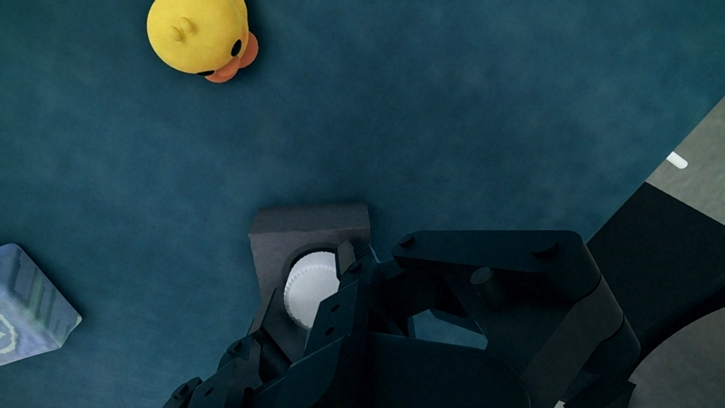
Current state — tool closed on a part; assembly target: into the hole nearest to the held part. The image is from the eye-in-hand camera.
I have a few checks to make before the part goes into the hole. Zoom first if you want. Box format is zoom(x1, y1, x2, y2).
zoom(240, 190, 390, 340)
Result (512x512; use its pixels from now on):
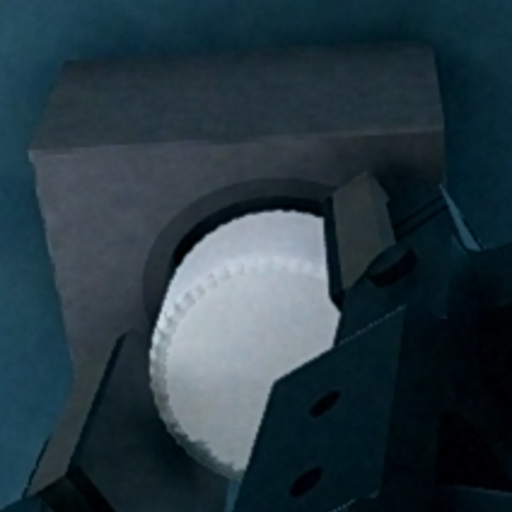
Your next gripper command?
Swing the part's back end 18.5° away from the camera, pivoting on its leading end. Then slide it straight in.
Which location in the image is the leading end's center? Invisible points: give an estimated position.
[280, 321]
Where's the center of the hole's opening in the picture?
[280, 293]
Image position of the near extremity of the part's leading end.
[287, 209]
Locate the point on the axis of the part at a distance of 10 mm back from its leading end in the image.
[277, 350]
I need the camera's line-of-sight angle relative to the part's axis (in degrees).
20.6
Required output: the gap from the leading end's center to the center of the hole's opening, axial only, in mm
5.4
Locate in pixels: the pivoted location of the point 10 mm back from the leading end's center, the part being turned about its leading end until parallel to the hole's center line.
[277, 374]
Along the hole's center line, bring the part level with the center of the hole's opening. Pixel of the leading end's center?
[281, 295]
